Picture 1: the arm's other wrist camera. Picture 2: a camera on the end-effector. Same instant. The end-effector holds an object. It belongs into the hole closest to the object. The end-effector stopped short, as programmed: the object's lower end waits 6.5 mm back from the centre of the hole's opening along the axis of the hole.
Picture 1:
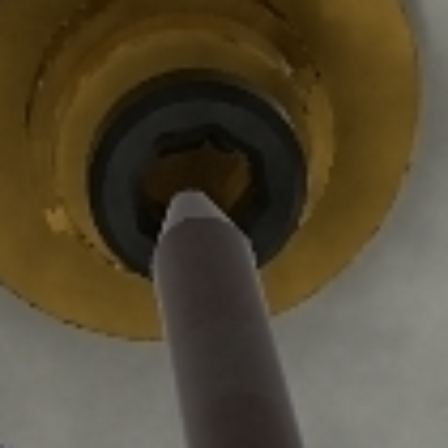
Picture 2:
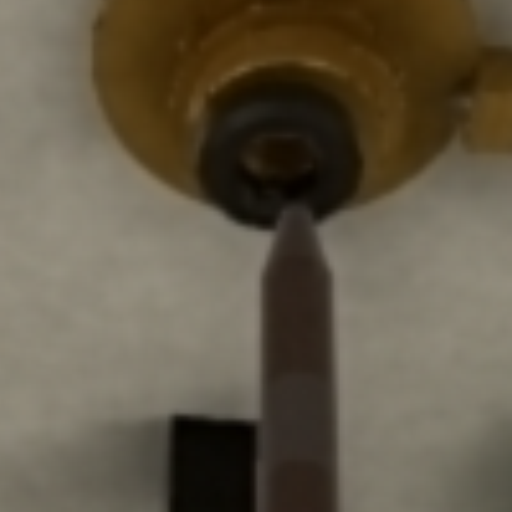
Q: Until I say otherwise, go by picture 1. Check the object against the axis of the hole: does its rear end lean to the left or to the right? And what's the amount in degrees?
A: Left, 0.6°
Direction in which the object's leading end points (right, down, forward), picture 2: [-0.01, -0.75, 0.66]
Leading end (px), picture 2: (296, 216)
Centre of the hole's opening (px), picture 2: (280, 175)
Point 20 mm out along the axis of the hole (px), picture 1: (223, 282)
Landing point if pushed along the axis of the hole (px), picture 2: (294, 177)

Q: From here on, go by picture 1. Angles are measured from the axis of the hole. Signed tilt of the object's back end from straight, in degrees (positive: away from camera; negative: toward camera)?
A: +1.8°

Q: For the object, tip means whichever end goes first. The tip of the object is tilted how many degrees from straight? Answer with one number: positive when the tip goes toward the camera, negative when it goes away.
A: +1.8°
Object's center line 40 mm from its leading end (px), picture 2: (299, 484)
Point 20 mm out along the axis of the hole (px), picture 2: (283, 301)
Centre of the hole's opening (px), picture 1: (199, 191)
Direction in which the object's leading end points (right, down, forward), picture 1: [-0.09, -0.43, 0.90]
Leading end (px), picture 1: (190, 209)
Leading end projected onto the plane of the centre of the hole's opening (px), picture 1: (183, 181)
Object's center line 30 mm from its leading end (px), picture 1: (227, 372)
